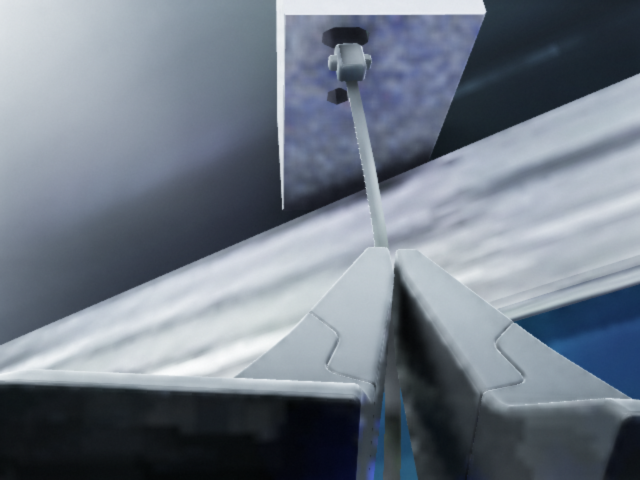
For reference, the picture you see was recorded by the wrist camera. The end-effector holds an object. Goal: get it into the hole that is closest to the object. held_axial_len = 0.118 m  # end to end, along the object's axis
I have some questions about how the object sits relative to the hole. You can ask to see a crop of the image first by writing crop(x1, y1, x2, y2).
crop(210, 0, 430, 220)
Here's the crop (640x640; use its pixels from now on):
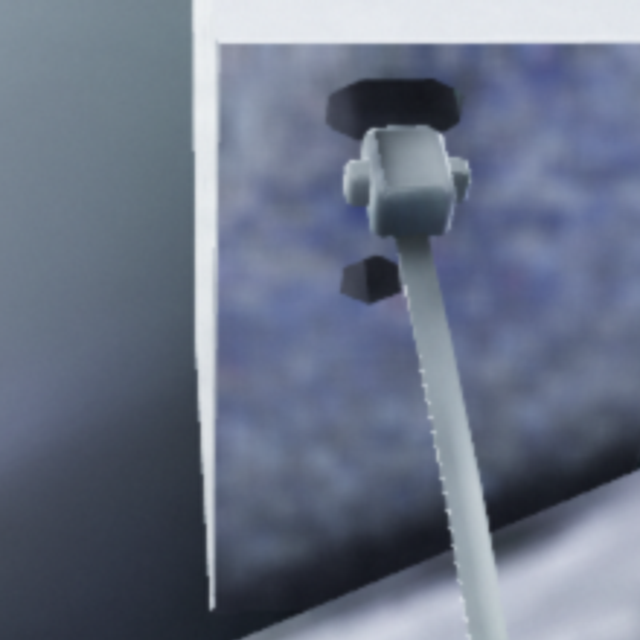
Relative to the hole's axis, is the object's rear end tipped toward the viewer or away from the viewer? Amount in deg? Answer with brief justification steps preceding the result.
If it were straight, the object would be seen about 44° from end-on
It's seen about 40° from end-on
Its rear end leans 44 - 40 = 4° toward the viewer, so its leading end points away from the viewer
Final answer: toward, 4 deg
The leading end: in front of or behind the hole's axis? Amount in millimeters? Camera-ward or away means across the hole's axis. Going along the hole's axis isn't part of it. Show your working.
Leading end at (399, 145), hole at (394, 111)
Gap along the axis ≈ 5.9 mm
Pushed straight in, it lands at (393, 98)
Its miss has a component of 12.7 px toward the viewer
Scale that way ≈ 8.48 px/mm
Offset = 12.7 / 8.48 = 1.5 mm
Final answer: in front, 1.5 mm
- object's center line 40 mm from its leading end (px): (448, 492)
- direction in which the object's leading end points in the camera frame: [-0.07, -0.85, 0.53]
